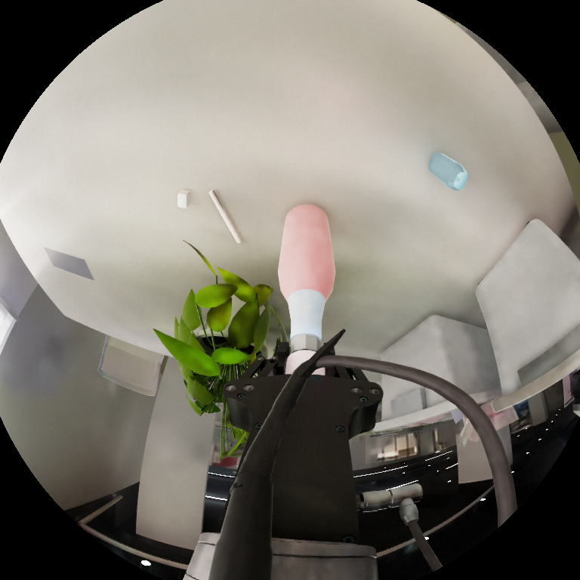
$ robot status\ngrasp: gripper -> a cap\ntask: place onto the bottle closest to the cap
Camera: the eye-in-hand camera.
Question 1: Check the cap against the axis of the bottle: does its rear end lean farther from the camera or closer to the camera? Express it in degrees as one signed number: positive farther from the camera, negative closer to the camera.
-15

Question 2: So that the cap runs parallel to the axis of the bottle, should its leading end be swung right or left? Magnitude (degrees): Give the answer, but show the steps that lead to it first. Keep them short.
Leading end at [305, 362]
10 mm back along its center line: [305, 372]
If it were straight, that would be at [305, 373]
The difference has a component of 0.2 px left
At about 1.31 px/mm, that's 0.2 / 1.31 = 0.2 mm
Its rear end leans asin(0.2 / 10) = 1° that way, so its leading end points right
So: Left, 1°

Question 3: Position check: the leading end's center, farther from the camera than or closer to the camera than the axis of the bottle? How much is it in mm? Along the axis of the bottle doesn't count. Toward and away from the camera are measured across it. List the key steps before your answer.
Leading end at [305, 362], bottle at [305, 355]
Gap along the axis ≈ 7.0 mm
Pushed straight on, it lands at [305, 354]
Its miss has a component of 1.0 px closer to the camera
Scale that way ≈ 0.49 px/mm
Offset = 1.0 / 0.49 = 2.0 mm
So: Closer, 2.0 mm
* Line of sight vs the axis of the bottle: 66°
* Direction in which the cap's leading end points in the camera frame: [0.08, -0.56, 0.82]
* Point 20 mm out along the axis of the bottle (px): [304, 378]
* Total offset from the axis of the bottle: 2.0 mm
